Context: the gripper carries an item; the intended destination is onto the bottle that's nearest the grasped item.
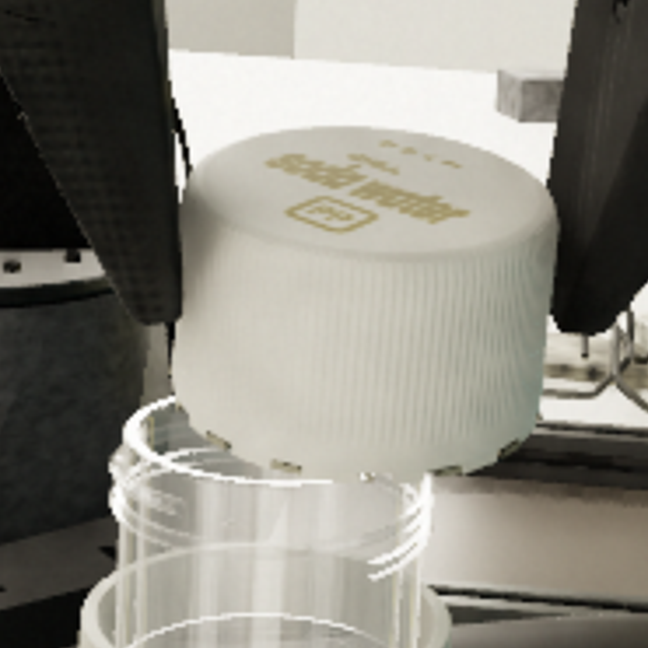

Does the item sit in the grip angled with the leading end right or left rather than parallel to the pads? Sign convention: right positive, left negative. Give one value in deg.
0
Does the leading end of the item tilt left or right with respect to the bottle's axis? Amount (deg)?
Left, 1°
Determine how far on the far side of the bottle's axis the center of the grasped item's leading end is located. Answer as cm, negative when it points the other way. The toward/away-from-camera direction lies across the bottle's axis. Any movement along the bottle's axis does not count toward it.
0.4
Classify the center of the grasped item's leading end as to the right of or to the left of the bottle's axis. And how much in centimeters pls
Right, 0.6 cm
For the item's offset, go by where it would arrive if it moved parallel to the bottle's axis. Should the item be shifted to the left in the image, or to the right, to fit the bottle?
It should be shifted to the left.
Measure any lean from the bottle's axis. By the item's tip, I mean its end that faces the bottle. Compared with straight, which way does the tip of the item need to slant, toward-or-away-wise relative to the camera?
Toward the camera
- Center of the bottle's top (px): [276, 432]
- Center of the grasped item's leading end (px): [357, 391]
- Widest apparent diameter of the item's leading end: 374 px
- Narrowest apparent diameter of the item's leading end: 173 px
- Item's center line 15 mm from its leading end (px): [369, 223]
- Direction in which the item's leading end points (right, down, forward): [-0.08, 0.91, 0.40]
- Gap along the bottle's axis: 0.3 cm
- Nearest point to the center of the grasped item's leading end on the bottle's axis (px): [277, 401]
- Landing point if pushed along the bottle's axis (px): [355, 421]
